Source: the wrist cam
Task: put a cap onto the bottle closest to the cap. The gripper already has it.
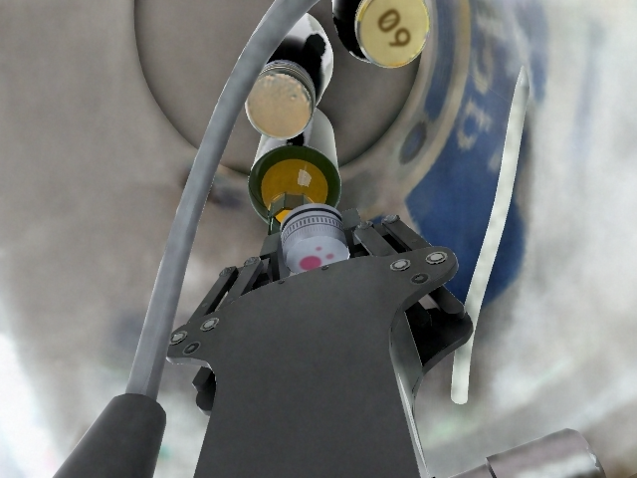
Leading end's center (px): (312, 227)
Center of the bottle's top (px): (291, 228)
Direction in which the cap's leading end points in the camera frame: [-0.13, -0.72, 0.68]
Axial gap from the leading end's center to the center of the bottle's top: 4 mm
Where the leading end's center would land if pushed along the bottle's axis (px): (312, 222)
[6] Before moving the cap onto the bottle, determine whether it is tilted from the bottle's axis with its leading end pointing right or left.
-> Left
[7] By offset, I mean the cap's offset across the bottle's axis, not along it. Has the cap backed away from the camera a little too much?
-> No
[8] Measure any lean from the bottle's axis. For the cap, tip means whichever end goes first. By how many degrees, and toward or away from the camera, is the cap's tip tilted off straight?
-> 11 degrees, toward the camera.
